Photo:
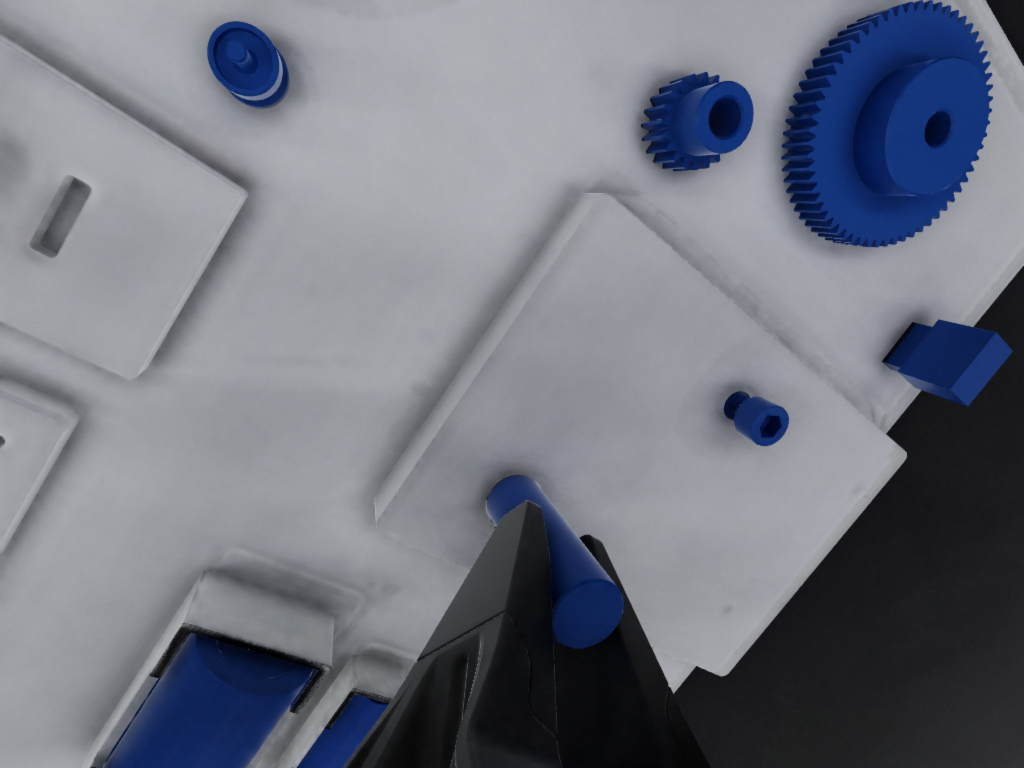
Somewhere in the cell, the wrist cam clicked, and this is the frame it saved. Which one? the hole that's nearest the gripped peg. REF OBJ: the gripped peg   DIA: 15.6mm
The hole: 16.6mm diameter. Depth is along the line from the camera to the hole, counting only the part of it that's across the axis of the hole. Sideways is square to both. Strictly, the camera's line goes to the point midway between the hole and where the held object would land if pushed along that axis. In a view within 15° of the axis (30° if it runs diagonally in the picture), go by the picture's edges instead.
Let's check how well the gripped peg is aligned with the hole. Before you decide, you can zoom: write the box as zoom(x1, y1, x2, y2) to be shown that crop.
zoom(410, 380, 720, 690)
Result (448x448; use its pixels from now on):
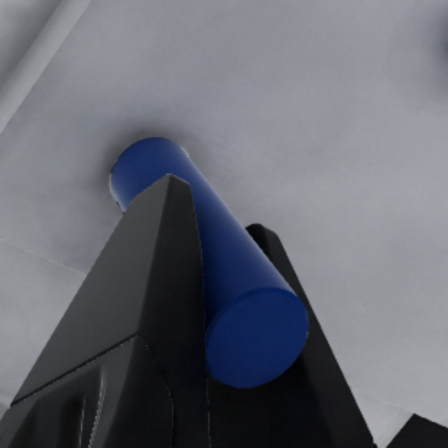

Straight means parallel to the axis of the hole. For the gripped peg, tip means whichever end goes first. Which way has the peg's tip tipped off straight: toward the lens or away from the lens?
Away from the lens, by 3°.

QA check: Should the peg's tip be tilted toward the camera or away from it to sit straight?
The tip should be tilted 3° toward the camera.

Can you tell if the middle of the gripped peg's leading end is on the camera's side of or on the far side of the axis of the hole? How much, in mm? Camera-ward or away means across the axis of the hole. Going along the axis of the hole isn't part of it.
Camera's side, 3.2 mm
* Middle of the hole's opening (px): (151, 177)
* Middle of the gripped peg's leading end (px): (150, 173)
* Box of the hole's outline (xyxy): [110, 139, 192, 214]
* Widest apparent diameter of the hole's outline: 86 px
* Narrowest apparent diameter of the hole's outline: 71 px
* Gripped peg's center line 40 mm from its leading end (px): (231, 300)
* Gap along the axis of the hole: 3.3 mm
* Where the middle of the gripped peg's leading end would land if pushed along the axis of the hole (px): (145, 165)
